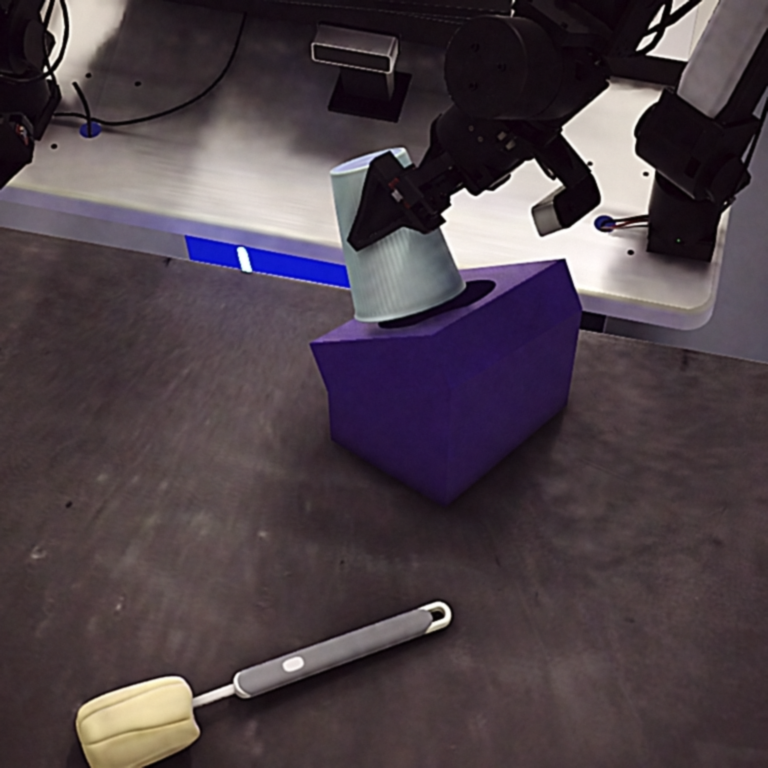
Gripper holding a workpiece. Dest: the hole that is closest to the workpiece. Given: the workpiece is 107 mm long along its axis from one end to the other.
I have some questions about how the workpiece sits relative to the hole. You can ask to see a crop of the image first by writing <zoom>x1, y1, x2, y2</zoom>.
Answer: <zoom>230, 80, 550, 400</zoom>
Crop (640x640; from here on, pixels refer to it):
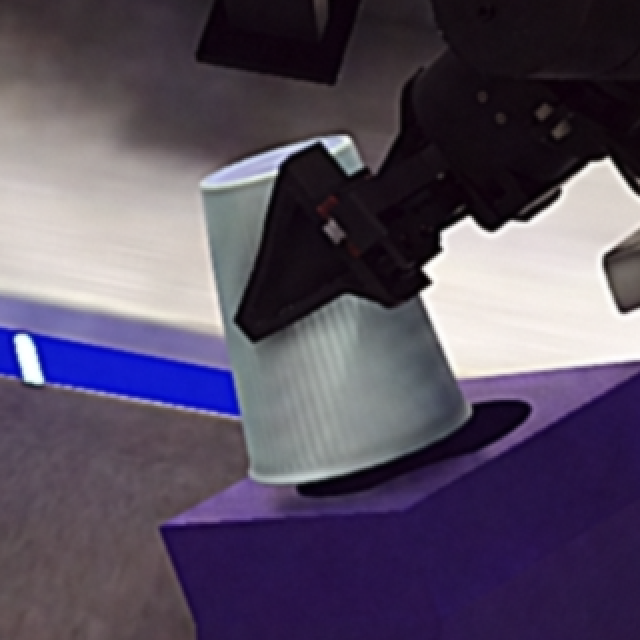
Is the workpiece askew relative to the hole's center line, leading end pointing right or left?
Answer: Left
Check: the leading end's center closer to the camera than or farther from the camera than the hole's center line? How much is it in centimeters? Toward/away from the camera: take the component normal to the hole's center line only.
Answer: Hard to tell from this view: somewhere between 0.8 cm closer and 0.6 cm farther. A closer look or another angle would help.
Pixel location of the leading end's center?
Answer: (362, 443)
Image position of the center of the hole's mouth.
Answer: (414, 447)
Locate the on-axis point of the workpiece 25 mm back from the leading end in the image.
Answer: (342, 378)
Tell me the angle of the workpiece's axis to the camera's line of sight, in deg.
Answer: 77
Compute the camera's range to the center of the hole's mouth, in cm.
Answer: 111.8 cm
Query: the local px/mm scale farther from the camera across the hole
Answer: 0.6
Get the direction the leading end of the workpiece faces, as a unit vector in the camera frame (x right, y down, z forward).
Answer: [0.29, 0.92, 0.27]
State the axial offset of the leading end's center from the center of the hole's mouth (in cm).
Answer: 0.8
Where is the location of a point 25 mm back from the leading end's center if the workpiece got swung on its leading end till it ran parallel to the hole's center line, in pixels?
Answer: (339, 379)
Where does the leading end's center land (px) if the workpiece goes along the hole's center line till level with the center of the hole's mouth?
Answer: (370, 465)
